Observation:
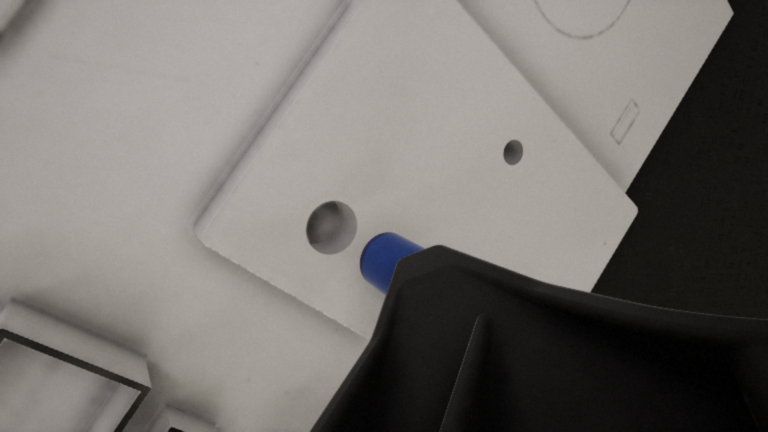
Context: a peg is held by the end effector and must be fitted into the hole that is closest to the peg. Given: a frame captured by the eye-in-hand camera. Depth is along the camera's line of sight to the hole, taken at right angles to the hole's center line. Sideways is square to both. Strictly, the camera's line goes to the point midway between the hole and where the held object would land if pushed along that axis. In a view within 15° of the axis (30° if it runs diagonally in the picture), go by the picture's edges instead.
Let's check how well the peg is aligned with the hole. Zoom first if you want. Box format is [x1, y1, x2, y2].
[270, 160, 420, 310]
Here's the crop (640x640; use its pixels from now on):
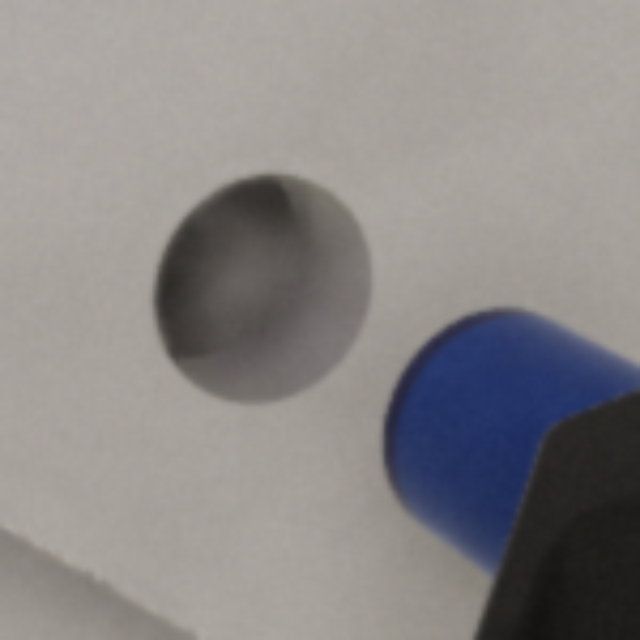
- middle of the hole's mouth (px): (267, 290)
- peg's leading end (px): (489, 424)
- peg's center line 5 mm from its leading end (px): (525, 446)
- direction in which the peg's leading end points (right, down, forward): [-0.47, -0.22, 0.86]
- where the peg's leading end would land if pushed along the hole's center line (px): (350, 344)
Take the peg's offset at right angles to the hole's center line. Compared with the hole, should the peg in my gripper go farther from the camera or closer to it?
It should go closer to the camera.
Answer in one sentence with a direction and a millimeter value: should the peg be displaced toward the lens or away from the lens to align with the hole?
It should be displaced 8.1 mm toward the lens.
